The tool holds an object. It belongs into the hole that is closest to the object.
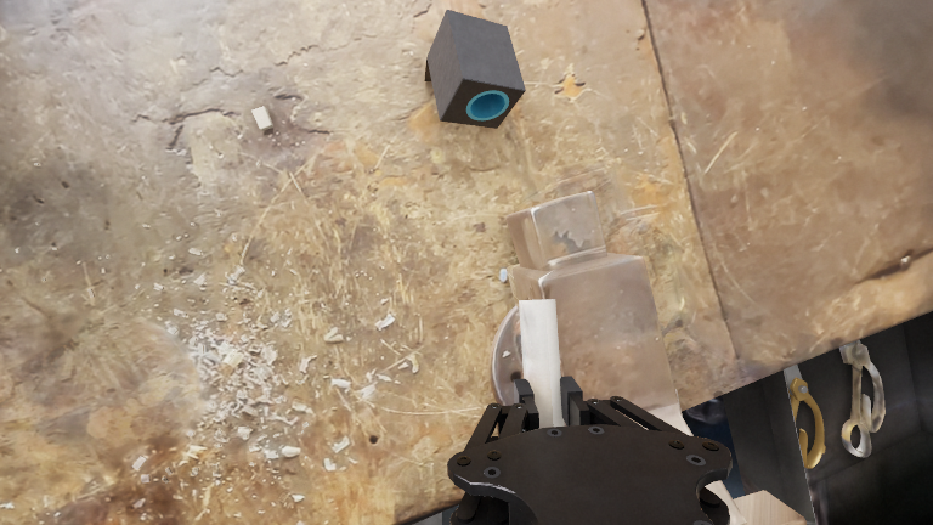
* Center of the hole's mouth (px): (487, 106)
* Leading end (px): (536, 299)
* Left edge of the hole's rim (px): (470, 111)
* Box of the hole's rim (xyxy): [470, 93, 505, 118]
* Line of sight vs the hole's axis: 52 degrees
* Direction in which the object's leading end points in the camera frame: [-0.05, -1.00, 0.06]
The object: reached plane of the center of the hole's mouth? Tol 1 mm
No
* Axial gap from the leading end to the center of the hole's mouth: 0.1188 m
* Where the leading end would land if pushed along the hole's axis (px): (488, 106)
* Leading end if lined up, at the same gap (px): (536, 299)
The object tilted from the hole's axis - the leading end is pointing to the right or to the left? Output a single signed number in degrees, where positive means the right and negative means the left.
10
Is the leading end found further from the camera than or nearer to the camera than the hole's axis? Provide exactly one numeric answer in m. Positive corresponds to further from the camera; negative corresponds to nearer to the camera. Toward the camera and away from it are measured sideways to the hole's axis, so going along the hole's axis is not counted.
0.0000
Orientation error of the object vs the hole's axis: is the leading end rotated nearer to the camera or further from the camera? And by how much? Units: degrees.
12 degrees nearer
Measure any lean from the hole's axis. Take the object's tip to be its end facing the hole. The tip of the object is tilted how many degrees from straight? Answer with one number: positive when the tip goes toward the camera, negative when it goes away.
+12°
